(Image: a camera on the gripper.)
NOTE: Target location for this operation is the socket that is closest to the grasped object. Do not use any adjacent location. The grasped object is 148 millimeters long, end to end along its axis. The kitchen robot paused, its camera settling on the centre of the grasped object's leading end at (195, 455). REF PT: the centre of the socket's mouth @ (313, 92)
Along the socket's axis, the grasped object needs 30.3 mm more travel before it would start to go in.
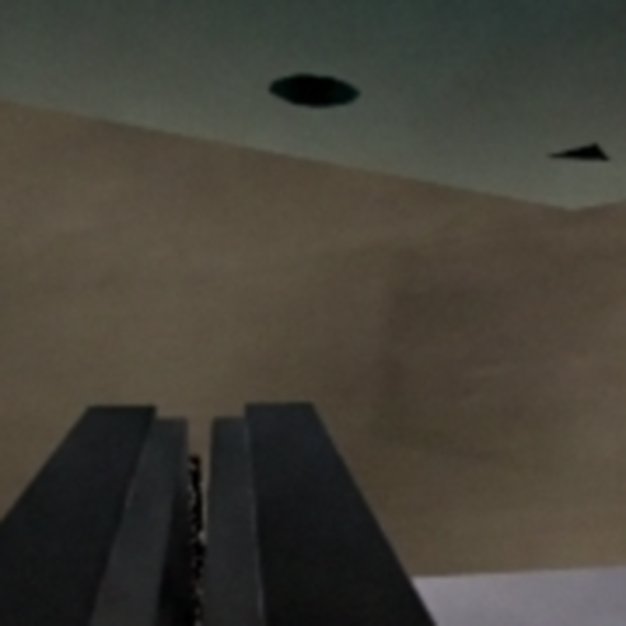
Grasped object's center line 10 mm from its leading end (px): (199, 545)

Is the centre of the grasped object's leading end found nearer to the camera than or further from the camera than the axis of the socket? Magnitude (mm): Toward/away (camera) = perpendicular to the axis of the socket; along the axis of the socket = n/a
Nearer, 0.8 mm

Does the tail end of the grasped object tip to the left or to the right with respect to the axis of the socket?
Right

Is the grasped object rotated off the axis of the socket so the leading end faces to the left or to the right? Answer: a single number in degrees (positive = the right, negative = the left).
-5.2
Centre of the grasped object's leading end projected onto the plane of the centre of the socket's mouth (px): (223, 80)

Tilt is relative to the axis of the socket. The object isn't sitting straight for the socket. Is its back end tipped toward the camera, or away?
Away

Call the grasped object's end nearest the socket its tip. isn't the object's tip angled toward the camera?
yes
